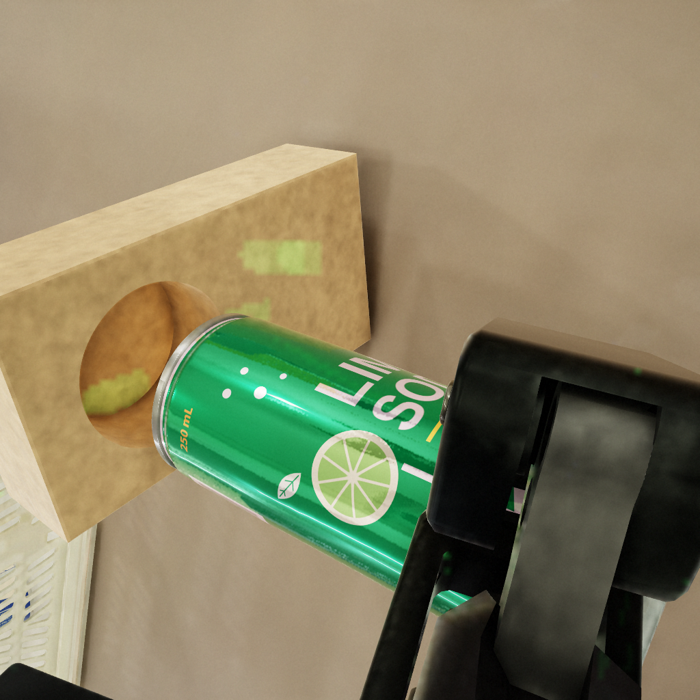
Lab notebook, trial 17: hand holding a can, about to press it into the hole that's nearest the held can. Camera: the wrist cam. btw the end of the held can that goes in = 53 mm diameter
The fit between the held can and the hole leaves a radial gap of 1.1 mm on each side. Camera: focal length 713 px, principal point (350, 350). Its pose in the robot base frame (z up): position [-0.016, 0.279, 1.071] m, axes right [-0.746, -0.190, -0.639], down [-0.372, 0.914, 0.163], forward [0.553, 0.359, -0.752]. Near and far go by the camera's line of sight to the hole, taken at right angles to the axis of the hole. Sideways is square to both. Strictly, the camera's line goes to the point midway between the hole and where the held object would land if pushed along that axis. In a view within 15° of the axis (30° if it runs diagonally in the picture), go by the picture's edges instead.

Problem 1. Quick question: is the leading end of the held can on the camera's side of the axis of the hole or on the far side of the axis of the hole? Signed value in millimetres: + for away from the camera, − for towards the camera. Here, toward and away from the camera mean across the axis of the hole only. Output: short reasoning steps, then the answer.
Leading end at (214, 392), hole at (159, 366)
Gap along the axis ≈ 21.5 mm
Pushed straight in, it lands at (171, 371)
Its miss has a component of 12.5 px away from the camera
Scale that way ≈ 2.42 px/mm
Offset = 12.5 / 2.42 = 5.2 mm
Final answer: +5.2
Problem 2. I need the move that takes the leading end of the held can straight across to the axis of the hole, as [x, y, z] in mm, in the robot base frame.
[0.3, -2.7, 4.4]
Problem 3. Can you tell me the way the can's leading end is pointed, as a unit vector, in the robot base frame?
[0.99, 0.05, 0.12]
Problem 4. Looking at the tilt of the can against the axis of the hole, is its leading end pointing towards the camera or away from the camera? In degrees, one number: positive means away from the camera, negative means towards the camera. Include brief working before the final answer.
If it were straight, the can would be seen about 45° from end-on
It's seen about 53° from end-on
Its back end leans 53 - 45 = 8° away from the camera, so its leading end points towards the camera
Final answer: -8
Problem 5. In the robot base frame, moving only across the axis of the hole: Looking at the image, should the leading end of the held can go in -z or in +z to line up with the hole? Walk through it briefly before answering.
Move down in the image ≈ -0.1 mm, along [-0.09, 0.85, 0.51]
Move away from the camera ≈ -5.2 mm, along [-0.06, 0.51, -0.86]
z: -0.1 × 0.51 + -5.2 × -0.86 = 4.4 mm
Final answer: +z
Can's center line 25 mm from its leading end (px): (277, 420)
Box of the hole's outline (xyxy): [79, 281, 226, 448]
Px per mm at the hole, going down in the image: 3.2
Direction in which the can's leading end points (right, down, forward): [-0.82, -0.31, 0.48]
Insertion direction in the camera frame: [-0.76, -0.27, 0.59]
